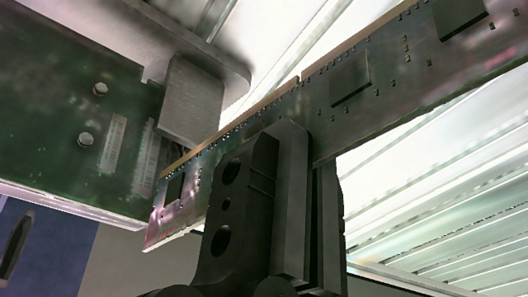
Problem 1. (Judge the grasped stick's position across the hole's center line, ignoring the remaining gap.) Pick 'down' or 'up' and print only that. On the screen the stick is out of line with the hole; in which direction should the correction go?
up

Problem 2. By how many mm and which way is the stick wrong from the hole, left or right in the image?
16 mm right

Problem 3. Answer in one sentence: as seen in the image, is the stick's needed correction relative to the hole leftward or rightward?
Its needed correction is leftward.

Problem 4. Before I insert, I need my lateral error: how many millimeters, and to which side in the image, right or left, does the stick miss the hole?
16 mm, right
